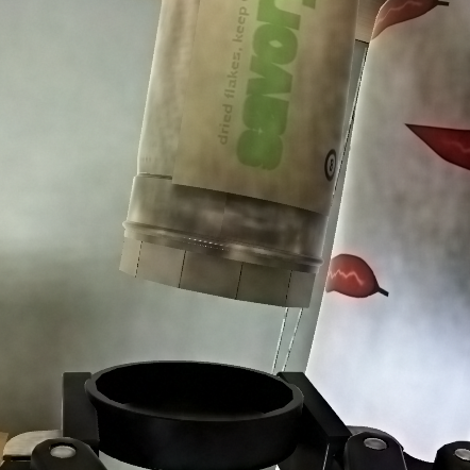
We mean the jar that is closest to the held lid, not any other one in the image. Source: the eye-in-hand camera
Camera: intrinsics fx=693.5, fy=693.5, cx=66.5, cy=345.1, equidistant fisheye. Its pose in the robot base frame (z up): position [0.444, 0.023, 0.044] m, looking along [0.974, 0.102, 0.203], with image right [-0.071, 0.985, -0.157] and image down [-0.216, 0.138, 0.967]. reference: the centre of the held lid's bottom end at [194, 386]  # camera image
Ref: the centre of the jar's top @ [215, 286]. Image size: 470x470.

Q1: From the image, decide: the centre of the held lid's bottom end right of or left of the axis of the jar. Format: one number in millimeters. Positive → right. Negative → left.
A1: -0.2
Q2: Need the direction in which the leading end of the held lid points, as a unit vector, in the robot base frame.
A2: [0.00, -0.14, -0.99]
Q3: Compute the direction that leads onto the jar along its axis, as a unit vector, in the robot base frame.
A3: [0.00, 0.00, -1.00]
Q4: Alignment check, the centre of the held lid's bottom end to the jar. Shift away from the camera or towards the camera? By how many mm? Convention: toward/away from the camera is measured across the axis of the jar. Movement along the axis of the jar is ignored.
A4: Hard to tell from this view: probably between 7.0 mm towards and 6.0 mm away. I'd look again from closer, or from another side.
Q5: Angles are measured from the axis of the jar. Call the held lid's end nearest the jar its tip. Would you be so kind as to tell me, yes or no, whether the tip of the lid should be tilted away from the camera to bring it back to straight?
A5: Yes
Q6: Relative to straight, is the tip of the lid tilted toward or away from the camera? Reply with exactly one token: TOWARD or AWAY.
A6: TOWARD
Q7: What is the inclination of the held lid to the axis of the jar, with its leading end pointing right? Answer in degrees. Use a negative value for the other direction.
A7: -8
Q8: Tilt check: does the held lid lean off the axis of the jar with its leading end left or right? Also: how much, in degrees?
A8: 8° left
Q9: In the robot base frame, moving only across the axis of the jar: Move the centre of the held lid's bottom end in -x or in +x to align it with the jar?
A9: +x
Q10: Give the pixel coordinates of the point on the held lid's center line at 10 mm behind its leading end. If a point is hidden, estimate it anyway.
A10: [191, 427]
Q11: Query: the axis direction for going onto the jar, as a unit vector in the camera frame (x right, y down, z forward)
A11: [0.16, -0.97, -0.20]
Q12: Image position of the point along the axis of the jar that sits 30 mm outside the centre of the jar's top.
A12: [190, 412]
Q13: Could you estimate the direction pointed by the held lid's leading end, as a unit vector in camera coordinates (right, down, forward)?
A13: [0.02, -0.98, -0.22]
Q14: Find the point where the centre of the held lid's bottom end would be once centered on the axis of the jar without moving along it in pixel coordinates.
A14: [196, 384]
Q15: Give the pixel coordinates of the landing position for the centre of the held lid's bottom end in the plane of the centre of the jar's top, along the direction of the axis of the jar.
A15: [214, 287]
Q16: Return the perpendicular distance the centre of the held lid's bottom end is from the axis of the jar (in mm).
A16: 2.4
